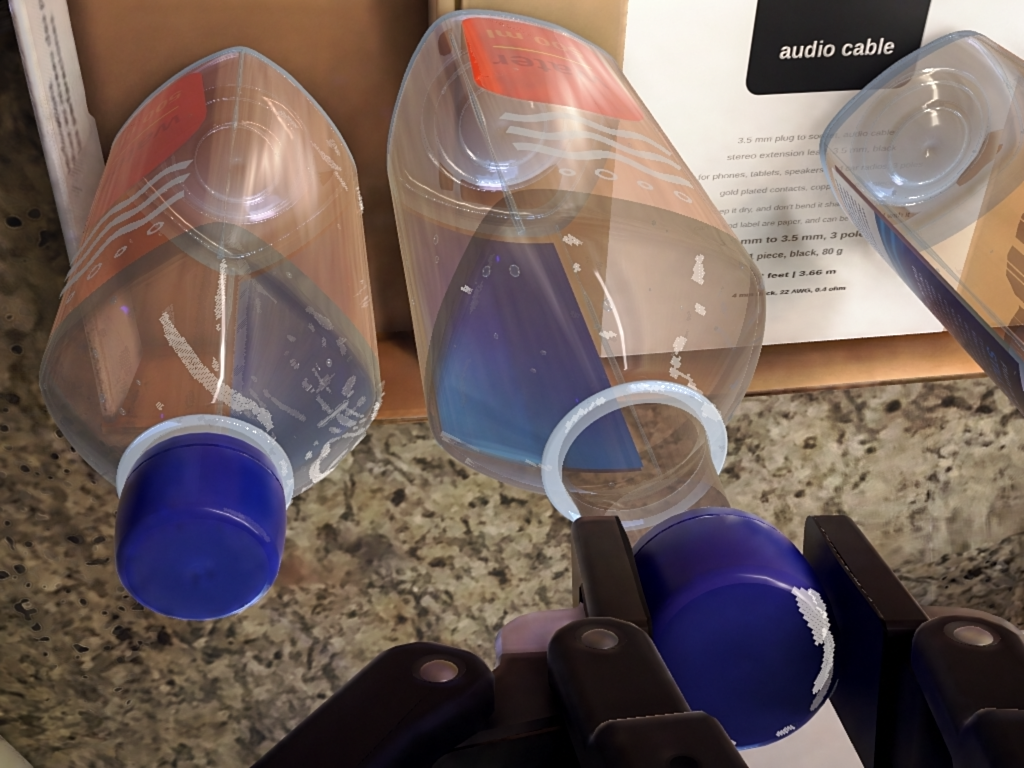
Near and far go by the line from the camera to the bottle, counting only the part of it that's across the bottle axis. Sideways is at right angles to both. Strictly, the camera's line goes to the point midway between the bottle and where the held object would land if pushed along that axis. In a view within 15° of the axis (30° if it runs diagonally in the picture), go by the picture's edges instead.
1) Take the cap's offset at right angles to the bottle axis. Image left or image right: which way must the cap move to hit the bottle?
Image left

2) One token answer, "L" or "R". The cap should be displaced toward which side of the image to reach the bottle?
L

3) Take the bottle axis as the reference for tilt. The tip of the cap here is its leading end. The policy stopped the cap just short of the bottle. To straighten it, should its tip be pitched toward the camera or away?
Its tip should be pitched toward the camera.

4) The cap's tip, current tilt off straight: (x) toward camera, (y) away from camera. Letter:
y

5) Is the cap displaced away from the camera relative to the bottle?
Yes
